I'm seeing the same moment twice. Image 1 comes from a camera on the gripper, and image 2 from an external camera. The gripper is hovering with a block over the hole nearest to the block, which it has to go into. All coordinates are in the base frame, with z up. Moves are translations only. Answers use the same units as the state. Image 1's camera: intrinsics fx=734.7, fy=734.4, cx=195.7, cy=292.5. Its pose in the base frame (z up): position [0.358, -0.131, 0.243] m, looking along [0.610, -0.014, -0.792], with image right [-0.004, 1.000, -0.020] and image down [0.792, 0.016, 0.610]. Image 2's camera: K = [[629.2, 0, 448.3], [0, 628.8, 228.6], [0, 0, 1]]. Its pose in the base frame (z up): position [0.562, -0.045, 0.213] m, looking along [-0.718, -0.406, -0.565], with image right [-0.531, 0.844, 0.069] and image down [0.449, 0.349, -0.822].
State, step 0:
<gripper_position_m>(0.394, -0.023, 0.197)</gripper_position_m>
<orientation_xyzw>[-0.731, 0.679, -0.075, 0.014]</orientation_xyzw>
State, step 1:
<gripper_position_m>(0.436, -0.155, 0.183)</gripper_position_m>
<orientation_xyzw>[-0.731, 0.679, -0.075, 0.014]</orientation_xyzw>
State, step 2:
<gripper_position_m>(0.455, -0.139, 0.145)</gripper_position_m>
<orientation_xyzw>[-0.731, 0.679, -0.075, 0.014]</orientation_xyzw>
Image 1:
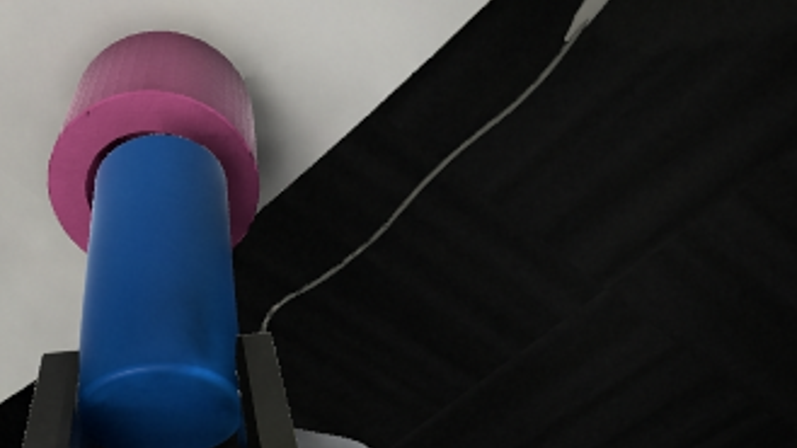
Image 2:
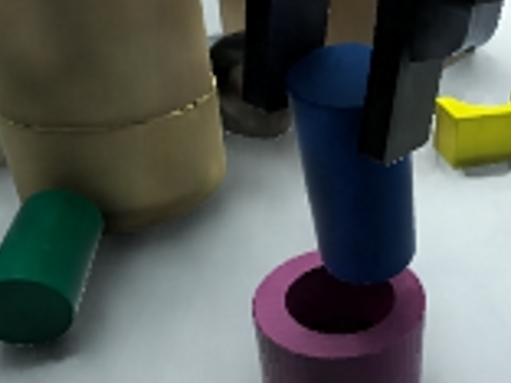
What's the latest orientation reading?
[-0.731, 0.679, -0.075, 0.014]

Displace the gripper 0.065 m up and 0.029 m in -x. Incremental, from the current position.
(-0.029, 0.000, 0.065)
